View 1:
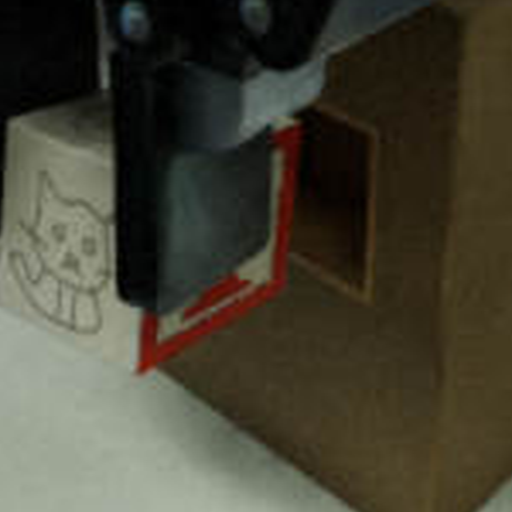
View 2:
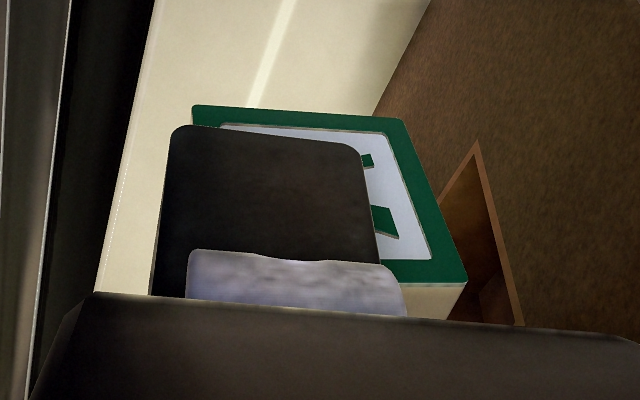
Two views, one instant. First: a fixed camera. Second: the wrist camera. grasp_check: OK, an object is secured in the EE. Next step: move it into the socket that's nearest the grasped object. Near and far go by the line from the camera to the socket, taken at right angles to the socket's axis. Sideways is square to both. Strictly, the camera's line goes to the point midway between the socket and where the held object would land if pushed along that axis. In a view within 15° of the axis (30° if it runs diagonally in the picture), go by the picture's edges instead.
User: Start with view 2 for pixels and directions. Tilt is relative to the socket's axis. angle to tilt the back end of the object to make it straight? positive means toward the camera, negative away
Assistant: -2°

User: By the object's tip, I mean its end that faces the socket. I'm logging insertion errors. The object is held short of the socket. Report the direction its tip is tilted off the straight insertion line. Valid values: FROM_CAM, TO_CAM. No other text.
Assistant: FROM_CAM

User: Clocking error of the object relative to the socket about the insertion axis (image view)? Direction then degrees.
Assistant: CCW 2 deg

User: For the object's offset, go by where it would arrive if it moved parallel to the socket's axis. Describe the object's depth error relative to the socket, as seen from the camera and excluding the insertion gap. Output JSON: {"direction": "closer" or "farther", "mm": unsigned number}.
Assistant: {"direction": "closer", "mm": 6.8}

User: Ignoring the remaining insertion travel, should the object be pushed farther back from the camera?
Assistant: Yes.

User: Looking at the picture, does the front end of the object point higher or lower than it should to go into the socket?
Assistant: higher

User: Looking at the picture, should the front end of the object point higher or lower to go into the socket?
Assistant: lower

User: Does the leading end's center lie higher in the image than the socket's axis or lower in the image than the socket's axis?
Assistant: Higher
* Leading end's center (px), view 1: (223, 178)
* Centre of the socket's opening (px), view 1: (300, 180)
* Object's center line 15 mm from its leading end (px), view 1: (150, 209)
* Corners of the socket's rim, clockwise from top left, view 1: (238, 68), (371, 135), (364, 295), (238, 220)
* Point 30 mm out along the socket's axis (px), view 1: (144, 267)
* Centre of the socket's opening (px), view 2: (441, 294)
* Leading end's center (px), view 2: (398, 266)
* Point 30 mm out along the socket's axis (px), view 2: (251, 253)
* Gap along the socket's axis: 10.4 mm
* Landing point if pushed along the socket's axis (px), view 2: (464, 281)
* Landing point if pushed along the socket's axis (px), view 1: (273, 152)
